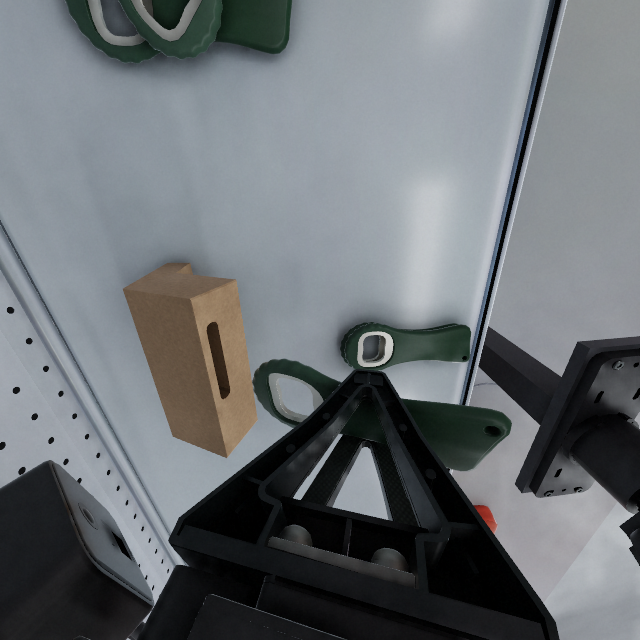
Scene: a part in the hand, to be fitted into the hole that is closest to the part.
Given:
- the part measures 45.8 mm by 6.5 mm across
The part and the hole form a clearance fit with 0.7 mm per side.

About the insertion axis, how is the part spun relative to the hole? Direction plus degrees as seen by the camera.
CCW 8°

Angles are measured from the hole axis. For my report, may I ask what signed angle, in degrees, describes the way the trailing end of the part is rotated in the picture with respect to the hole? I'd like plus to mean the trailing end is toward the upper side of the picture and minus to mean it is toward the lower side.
+2°

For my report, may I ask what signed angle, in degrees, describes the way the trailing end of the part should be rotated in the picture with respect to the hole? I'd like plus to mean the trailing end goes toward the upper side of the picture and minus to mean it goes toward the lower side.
-2°

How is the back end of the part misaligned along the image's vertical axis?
Tilted up

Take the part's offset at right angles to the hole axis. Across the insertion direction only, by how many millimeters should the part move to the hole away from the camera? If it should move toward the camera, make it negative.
-5.4 mm

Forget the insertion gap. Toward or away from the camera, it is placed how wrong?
Too far away from the camera

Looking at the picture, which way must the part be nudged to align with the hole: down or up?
Up

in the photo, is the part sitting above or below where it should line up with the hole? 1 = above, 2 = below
2

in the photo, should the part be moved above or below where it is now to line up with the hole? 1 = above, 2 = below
1
